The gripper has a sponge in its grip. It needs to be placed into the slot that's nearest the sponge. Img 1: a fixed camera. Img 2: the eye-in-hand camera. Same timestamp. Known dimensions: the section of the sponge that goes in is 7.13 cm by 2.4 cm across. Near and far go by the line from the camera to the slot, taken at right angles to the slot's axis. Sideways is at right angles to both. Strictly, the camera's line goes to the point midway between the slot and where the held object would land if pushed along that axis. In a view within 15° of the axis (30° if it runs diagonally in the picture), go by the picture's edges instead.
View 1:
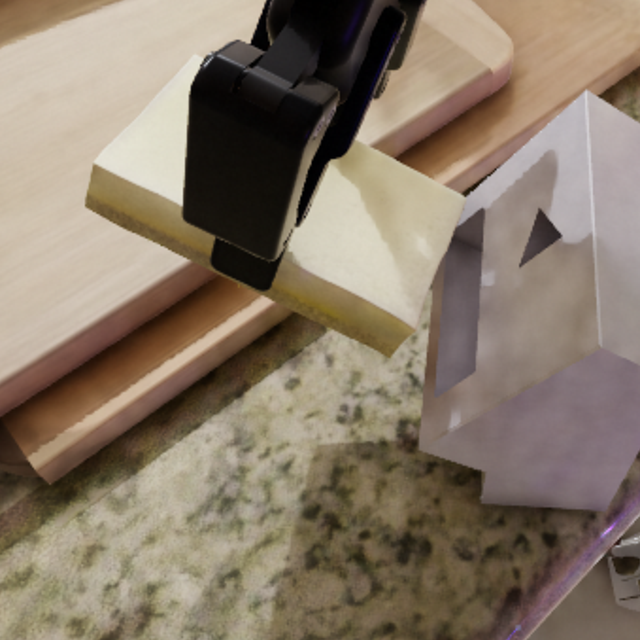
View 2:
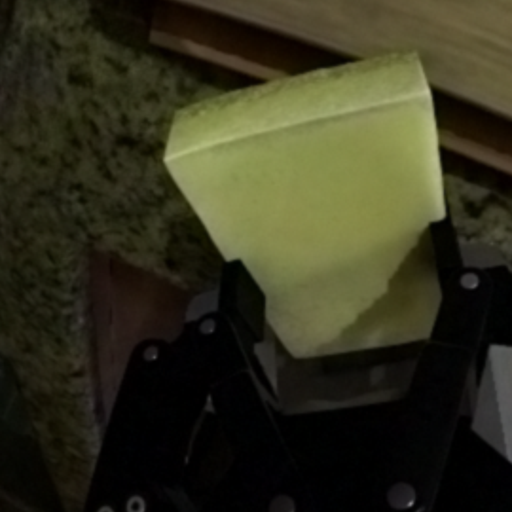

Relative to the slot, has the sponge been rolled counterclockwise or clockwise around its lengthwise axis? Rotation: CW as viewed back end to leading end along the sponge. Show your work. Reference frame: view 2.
Across its leading end, its midline runs from [295, 339] to [457, 309]
Matched to the slot, that would run from [295, 335] to [458, 313]
So it's rolled about 3° counterclockwise
=> counterclockwise
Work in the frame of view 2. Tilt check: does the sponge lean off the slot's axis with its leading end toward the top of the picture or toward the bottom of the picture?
down
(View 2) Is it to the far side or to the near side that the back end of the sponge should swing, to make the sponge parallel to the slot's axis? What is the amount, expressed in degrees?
3° to the far side
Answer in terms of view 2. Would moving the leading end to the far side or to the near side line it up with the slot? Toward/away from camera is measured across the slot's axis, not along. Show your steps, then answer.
View 2: leading end at [374, 325], slot at [373, 338]
View 1: leading end at [433, 274], slot at [460, 296]
Let g be the gap along the axis, d the offset away from view 2's camera, and s the offset downward in view 2
s ≈ -5.2 mm
In view 2 it looks 2.2 mm out along the axis: 0.47 g + 0.88 d + 0.02 s = 2.2
In view 1 it looks 12.2 mm out along the axis: 0.89 g - 0.45 s = 12.2
Solving: g = 11.1 mm, d = -3.3 mm
=> far side
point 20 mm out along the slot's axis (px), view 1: [414, 276]
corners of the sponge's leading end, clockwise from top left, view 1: [469, 196], [419, 327], [394, 362], [445, 233]
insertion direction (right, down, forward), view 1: [0.82, 0.38, 0.43]
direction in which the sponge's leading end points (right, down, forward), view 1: [0.88, 0.46, 0.12]
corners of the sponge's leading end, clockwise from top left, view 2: [295, 316], [452, 286], [462, 332], [295, 363]
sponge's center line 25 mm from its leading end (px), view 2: [361, 293]
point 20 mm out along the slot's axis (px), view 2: [353, 327]
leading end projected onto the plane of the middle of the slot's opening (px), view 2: [385, 331]
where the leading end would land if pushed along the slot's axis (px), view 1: [458, 285]
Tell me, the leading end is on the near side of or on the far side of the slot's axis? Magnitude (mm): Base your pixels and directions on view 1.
5.2 mm to the far side
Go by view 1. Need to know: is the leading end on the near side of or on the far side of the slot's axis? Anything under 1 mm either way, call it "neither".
far side
